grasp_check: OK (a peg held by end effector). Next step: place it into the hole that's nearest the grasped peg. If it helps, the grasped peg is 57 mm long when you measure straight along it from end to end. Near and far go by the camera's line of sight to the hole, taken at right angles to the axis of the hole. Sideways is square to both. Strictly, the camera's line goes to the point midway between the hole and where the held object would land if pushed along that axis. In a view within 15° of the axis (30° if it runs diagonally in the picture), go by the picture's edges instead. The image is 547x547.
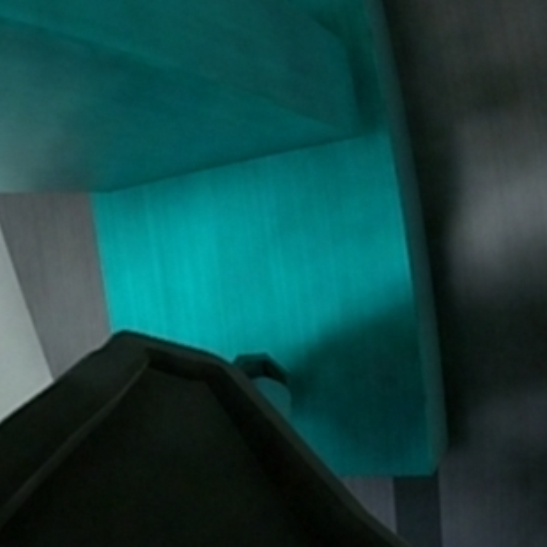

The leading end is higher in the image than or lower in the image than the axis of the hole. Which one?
lower

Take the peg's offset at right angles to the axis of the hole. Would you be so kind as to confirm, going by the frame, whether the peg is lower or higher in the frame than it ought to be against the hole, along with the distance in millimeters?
Lower, 2.4 mm

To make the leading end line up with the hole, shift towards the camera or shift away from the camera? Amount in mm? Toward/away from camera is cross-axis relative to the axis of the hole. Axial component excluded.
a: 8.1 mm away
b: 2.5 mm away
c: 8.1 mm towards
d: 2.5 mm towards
b

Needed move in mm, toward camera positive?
-2.5 mm

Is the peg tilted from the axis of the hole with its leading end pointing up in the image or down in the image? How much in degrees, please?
down, 1°

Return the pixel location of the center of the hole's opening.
(256,390)

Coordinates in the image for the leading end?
(275,398)

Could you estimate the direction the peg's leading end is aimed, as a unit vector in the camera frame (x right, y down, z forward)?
[0.49, -0.11, 0.86]

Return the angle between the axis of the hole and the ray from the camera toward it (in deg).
29°

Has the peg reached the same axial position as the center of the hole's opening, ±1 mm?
yes

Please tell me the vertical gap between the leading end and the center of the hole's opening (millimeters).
0.6 mm

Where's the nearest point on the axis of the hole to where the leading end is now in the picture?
(254,391)

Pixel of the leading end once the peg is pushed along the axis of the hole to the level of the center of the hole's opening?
(277,397)

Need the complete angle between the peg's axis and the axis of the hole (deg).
1°
